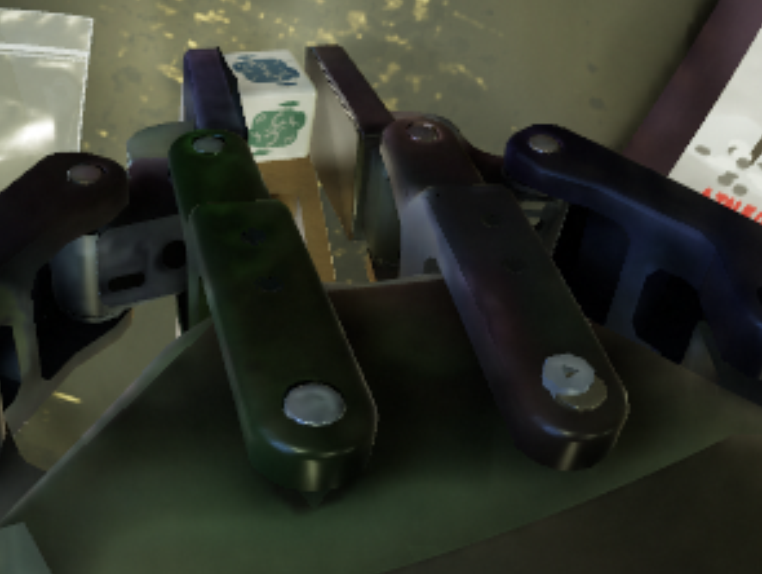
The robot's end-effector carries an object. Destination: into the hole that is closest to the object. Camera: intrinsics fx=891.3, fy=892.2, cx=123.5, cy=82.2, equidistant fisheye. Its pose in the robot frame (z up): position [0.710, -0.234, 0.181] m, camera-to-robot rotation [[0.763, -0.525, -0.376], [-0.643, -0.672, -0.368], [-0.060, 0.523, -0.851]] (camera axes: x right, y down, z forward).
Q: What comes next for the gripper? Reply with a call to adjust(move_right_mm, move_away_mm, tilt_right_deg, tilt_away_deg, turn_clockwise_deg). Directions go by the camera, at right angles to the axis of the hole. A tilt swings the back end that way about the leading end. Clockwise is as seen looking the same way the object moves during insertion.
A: adjust(2.1, 4.3, 0, 0, 13)
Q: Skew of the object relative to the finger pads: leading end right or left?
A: Left
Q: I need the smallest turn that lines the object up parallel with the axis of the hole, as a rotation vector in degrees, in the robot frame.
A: [0, 0, 0]
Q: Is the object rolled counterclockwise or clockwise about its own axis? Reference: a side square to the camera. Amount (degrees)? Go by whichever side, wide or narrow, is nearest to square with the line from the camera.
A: Counterclockwise, 22°
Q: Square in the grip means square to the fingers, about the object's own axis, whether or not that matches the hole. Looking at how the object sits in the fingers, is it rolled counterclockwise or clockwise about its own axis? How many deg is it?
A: Counterclockwise, 8°
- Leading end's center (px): [258, 139]
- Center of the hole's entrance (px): [256, 221]
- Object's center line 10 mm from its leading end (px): [263, 96]
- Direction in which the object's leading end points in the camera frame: [-0.03, 0.85, 0.52]
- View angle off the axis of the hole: 50°
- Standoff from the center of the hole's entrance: 24.4 mm
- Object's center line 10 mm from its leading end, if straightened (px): [263, 96]
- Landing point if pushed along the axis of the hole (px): [245, 233]
